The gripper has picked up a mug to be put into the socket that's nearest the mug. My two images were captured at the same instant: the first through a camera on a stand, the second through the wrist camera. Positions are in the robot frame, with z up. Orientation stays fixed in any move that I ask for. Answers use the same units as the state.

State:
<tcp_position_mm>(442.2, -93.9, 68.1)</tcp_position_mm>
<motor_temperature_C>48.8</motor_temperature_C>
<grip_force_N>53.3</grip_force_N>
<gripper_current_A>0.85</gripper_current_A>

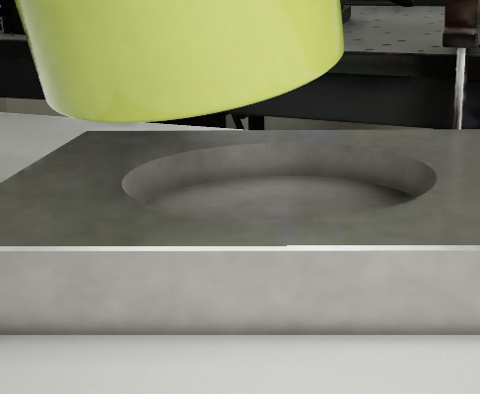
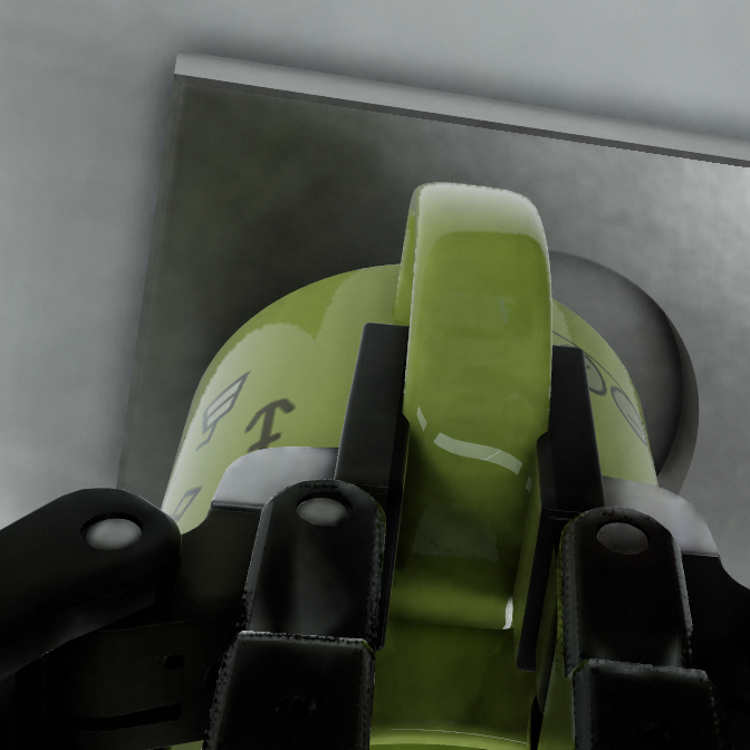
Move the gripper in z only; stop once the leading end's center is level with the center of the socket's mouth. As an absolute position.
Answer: (442.2, -93.9, 39.7)
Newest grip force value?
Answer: 53.3 N
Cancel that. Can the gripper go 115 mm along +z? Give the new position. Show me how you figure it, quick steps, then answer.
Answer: Now at (442.2, -93.9, 68.1)
Move by (0.0, 0.0, 115.0)
x: 442.2 + 0.0 = 442.2
y: -93.9 + 0.0 = -93.9
z: 68.1 + 115.0 = 183.1
So: (442.2, -93.9, 183.1)
